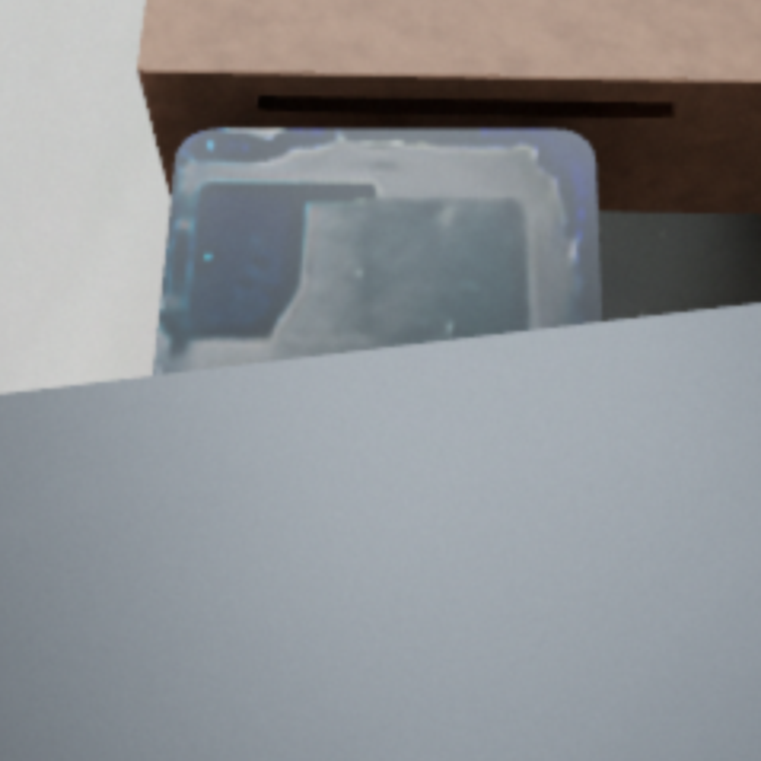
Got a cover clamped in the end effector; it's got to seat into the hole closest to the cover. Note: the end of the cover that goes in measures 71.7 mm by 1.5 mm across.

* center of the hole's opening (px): (465, 107)
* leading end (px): (381, 128)
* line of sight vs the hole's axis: 53°
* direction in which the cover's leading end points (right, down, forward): [0.02, -0.91, 0.42]
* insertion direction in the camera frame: [0.03, -0.91, 0.42]
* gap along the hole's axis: 9 mm
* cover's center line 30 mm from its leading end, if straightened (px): (377, 280)
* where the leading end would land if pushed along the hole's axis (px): (383, 88)
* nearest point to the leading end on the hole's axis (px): (465, 147)
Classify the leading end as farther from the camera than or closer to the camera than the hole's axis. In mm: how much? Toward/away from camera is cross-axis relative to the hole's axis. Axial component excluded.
closer, 6 mm
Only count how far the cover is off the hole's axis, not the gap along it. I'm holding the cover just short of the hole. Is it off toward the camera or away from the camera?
It's off toward the camera.
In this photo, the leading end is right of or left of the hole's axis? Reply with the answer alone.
left
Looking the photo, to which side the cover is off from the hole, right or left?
Left
